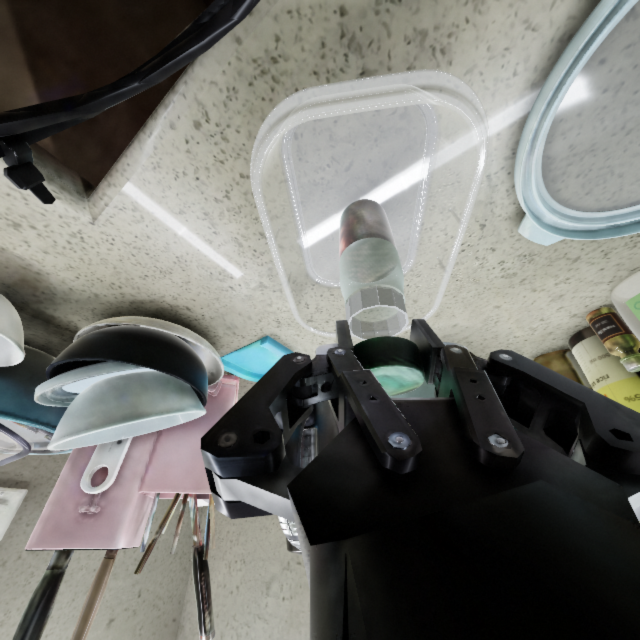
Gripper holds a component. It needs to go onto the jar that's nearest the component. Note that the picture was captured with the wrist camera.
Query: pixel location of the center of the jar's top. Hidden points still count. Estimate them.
(377,324)
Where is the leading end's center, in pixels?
(382,355)
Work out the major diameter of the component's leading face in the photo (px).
73 px
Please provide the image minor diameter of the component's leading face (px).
36 px
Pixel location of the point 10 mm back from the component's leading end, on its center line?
(384,371)
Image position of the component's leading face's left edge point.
(346,359)
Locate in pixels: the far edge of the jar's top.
(379,340)
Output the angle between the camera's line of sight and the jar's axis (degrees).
54.6°
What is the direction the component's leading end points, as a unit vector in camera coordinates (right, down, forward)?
[0.01, -0.80, 0.60]
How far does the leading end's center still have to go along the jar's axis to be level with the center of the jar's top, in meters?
0.016 m
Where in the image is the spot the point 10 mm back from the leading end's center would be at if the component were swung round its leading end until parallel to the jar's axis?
(384,371)
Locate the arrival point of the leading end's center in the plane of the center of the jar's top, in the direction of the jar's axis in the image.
(378,332)
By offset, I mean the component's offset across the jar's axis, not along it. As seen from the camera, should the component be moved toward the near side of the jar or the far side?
near
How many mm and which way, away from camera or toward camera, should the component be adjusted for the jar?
8 mm toward the camera.
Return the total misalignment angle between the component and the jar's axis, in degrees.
0.1°
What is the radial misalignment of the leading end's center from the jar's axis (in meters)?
0.008 m
